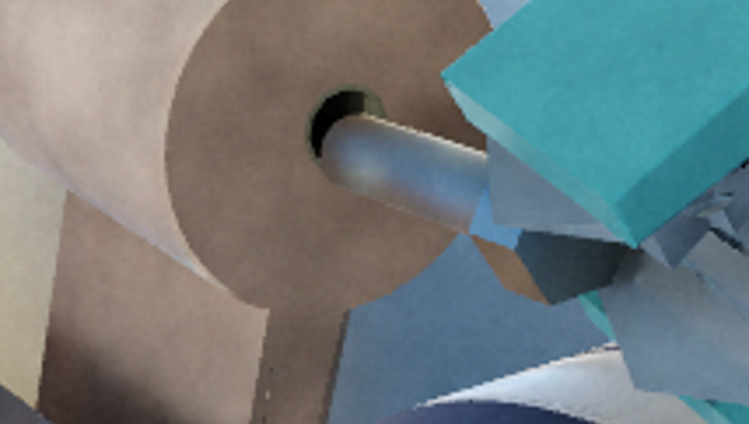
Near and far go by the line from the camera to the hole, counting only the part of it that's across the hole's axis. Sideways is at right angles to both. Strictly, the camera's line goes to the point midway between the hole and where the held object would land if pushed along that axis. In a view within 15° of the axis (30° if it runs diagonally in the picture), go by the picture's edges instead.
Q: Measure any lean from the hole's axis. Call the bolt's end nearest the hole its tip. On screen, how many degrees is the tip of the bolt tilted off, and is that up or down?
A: 4°, down
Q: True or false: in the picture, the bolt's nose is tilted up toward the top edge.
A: False
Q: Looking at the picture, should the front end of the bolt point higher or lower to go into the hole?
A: higher
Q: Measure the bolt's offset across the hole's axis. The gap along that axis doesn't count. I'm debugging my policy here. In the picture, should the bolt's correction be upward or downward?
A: Upward
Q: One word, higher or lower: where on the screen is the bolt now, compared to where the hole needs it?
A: lower
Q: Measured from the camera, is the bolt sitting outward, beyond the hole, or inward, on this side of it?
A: Inward
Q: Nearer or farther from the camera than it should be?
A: nearer
